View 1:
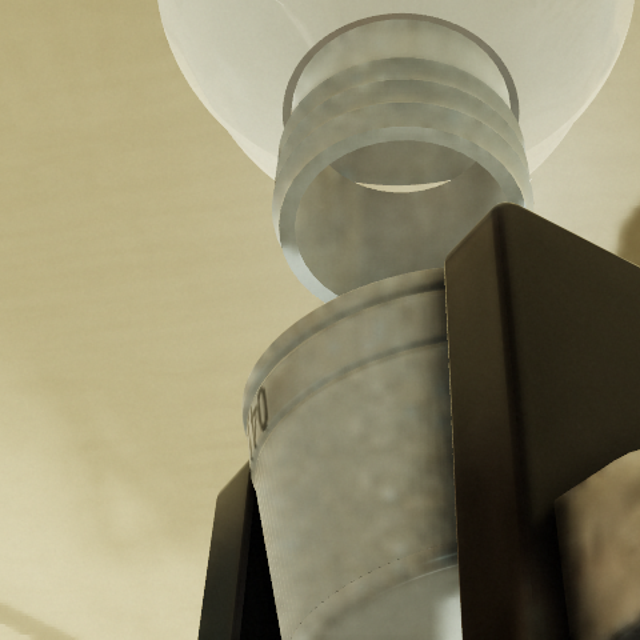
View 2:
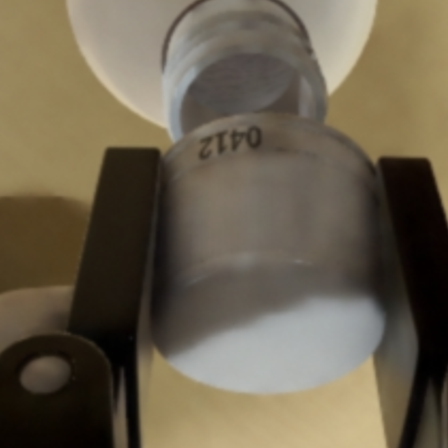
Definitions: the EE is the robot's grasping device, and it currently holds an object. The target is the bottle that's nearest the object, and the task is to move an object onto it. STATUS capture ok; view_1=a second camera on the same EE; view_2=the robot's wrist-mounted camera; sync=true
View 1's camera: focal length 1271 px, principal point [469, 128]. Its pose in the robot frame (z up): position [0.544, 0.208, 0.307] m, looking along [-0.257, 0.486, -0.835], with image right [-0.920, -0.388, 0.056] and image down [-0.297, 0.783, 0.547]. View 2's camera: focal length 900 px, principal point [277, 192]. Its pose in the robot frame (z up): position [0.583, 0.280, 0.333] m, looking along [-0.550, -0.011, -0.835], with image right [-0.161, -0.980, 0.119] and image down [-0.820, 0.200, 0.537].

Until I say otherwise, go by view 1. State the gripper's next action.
Tilt the object's back end 8.6 degrees left and 12.4 degrees closer to the camera, pivoting on its leading end. Move the object 1.9 mm left and 0.6 mm closer to the camera. Then slide it straight on.
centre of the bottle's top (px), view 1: [404, 230]
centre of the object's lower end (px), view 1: [429, 381]
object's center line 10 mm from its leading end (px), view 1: [451, 484]
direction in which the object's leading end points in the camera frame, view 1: [-0.20, -0.70, 0.68]
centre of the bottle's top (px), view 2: [248, 116]
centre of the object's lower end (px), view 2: [265, 197]
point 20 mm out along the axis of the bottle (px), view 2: [261, 182]
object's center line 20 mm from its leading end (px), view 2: [266, 313]
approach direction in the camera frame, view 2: [-0.12, -0.54, 0.84]
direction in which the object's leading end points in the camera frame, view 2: [-0.02, -0.73, 0.69]
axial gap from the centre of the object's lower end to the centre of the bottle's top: 20.8 mm
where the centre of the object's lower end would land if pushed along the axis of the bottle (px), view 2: [251, 126]
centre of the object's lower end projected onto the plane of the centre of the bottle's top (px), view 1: [423, 234]
